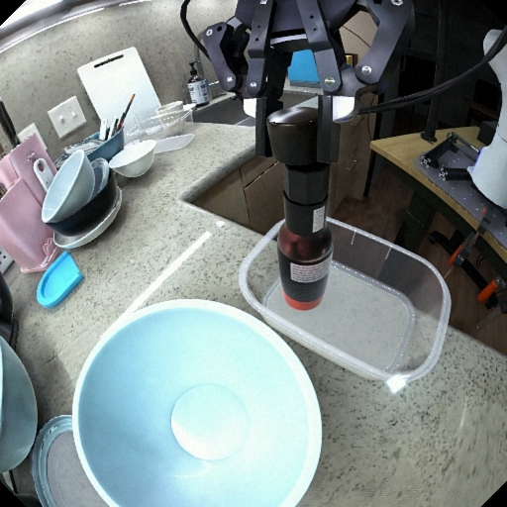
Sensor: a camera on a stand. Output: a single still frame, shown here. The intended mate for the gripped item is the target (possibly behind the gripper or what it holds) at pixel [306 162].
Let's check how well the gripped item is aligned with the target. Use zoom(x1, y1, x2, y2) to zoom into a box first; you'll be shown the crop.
zoom(240, 100, 350, 210)
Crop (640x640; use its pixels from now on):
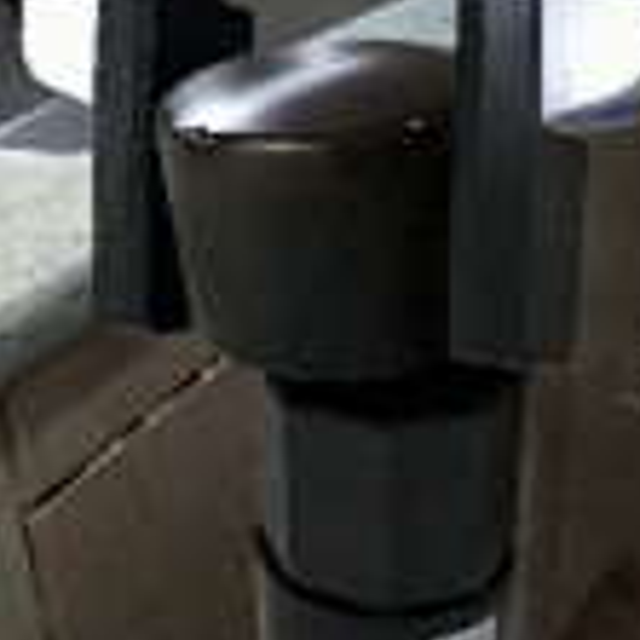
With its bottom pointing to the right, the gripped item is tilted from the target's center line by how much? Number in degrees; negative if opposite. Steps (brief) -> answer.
Bottom at x=352, y=304
20 mm back along its center line: x=328, y=133
If it were straight, that would be at x=346, y=131
The difference has a component of 18.3 px to the left
At about 10.01 px/mm, that's 18.3 / 10.01 = 1.8 mm
Its top leans asin(1.8 / 20) = 5° that way, so its bottom points to the right
=> +5
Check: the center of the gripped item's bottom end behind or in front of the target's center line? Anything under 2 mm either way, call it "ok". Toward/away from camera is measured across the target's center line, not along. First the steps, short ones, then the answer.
Bottom at x=352, y=304, target at x=388, y=362
Gap along the axis ≈ 3.2 mm
Pushed straight on, it lands at x=352, y=330
Its miss has a component of 31.8 px away from the viewer
Scale that way ≈ 4.29 px/mm
Offset = 31.8 / 4.29 = 7.4 mm
=> Behind
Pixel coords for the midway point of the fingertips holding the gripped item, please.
x=332, y=343
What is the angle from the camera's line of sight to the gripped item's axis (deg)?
64
